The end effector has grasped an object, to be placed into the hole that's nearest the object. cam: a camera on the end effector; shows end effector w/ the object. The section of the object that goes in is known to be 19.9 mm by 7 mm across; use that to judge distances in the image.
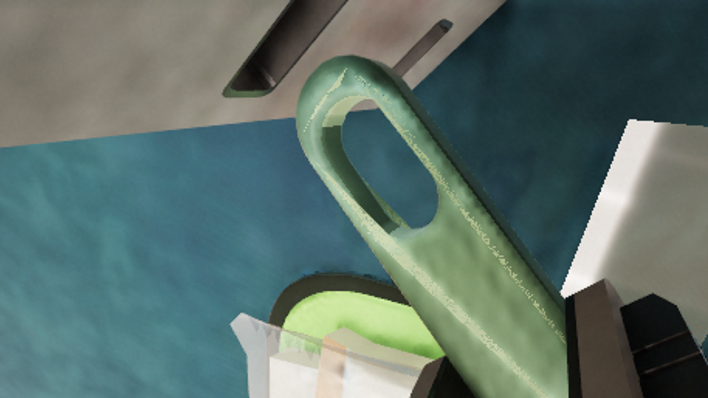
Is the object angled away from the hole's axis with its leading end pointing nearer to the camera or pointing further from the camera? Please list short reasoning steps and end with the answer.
Leading end at (323, 71)
50 mm back along its center line: (505, 339)
If it were straight, that would be at (518, 326)
The difference has a component of 3.5 px nearer to the camera
At about 2.25 px/mm, that's 3.5 / 2.25 = 1.6 mm
Its rear end leans asin(1.6 / 50) = 2° that way, so its leading end points further from the camera
Answer: further

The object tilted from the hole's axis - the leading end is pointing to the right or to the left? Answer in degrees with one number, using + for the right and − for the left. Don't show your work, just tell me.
+4

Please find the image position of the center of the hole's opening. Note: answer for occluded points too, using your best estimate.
(291, 38)

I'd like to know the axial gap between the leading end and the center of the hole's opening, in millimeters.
6.0 mm

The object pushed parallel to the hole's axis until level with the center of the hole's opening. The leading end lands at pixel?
(294, 34)
